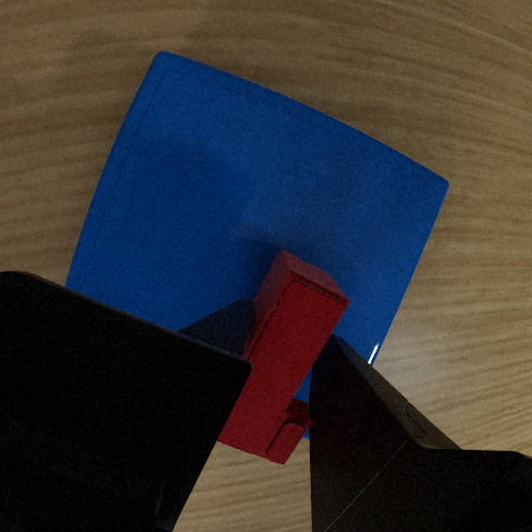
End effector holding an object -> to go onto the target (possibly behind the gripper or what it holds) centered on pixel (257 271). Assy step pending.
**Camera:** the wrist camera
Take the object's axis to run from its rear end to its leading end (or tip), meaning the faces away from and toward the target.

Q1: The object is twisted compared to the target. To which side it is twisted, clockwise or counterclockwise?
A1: Clockwise
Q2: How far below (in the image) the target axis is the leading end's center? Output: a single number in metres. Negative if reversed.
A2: 0.0170
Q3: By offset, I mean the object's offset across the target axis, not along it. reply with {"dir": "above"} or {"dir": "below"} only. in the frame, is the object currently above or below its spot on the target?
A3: {"dir": "below"}
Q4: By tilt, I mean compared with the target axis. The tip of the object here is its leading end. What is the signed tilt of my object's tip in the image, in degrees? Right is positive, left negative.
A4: 12°
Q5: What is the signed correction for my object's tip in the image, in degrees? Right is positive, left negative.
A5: -12°
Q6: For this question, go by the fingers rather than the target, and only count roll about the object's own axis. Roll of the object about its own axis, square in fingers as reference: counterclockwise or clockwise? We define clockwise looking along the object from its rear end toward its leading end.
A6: clockwise
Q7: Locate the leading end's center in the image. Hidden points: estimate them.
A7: (266, 330)
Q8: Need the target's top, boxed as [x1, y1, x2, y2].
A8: [46, 39, 451, 447]
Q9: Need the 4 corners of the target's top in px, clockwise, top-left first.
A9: (159, 39), (451, 185), (334, 447), (46, 384)
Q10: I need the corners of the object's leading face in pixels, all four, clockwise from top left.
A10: (280, 248), (327, 273), (255, 401), (210, 382)
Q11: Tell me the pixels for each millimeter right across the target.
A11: 3.2
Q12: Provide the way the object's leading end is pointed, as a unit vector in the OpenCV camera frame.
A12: [-0.11, -0.35, 0.93]
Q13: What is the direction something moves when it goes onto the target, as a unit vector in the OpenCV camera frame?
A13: [-0.31, -0.33, 0.89]
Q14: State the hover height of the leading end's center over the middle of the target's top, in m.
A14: 0.0053 m
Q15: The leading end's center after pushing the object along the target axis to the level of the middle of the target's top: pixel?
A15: (262, 324)
